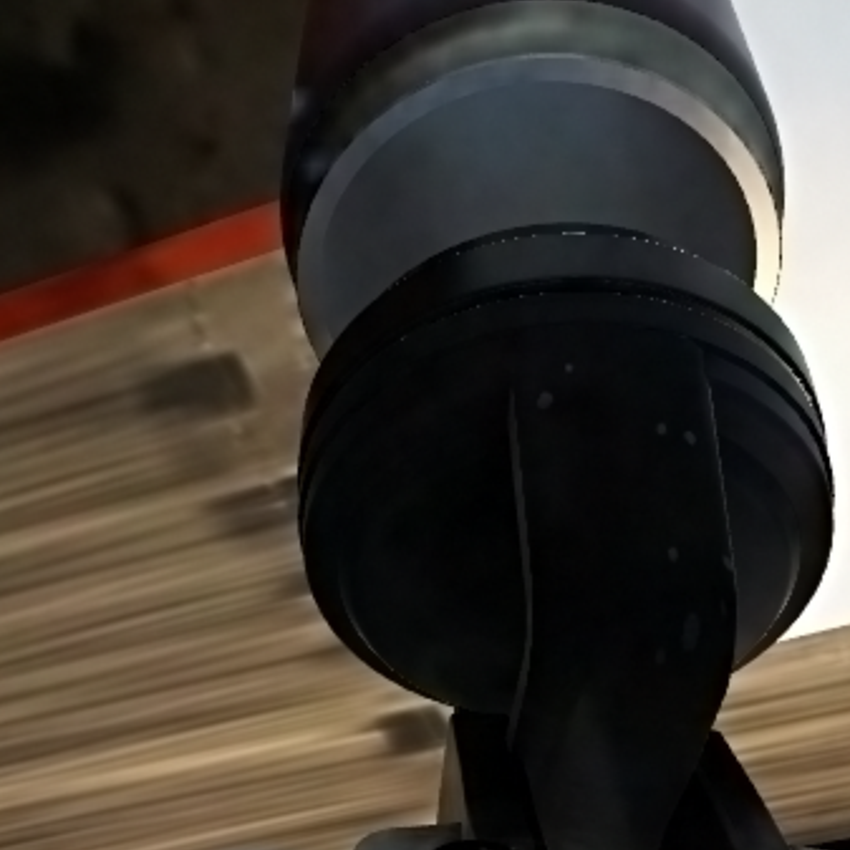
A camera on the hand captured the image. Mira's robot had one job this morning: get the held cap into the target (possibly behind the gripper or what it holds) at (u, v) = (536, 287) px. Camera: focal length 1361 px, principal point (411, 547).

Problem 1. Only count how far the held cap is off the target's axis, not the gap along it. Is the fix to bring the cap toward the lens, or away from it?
Toward the lens, 11 mm.
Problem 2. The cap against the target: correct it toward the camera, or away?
toward the camera
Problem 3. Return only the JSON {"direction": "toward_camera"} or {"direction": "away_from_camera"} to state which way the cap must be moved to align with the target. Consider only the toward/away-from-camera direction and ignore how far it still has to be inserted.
{"direction": "toward_camera"}
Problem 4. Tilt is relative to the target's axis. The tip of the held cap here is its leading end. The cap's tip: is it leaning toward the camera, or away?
toward
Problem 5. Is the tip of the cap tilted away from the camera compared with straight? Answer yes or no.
no
